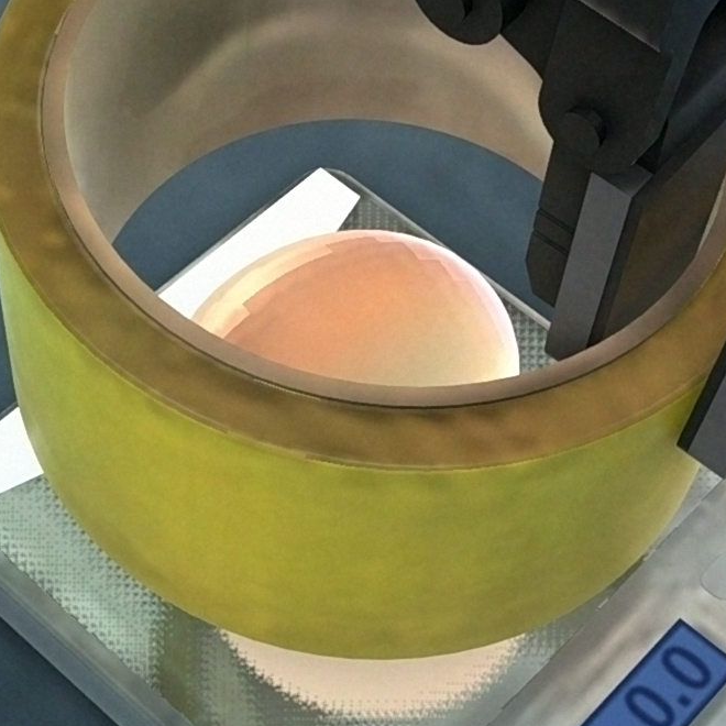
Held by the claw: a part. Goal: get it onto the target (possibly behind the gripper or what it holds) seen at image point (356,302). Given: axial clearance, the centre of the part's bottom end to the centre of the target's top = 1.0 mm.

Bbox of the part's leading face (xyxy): [14, 69, 713, 661]
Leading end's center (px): (365, 334)
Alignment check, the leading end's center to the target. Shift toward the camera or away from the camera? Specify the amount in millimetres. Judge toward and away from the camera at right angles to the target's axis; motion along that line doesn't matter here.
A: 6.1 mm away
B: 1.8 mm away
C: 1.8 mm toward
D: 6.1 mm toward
A
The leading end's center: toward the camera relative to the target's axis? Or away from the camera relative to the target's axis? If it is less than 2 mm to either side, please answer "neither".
Toward
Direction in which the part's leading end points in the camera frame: [-0.05, 0.55, 0.83]
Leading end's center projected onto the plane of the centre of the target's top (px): (364, 338)
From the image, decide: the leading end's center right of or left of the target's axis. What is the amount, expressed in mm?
Right, 1.9 mm
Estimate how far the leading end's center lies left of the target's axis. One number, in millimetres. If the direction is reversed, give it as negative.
-1.9
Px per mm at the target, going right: 6.8
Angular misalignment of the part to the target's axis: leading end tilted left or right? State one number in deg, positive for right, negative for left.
0
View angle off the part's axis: 33°
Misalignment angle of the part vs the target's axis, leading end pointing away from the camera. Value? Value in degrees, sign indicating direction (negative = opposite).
1
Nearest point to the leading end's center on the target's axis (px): (356, 299)
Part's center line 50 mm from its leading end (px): (396, 114)
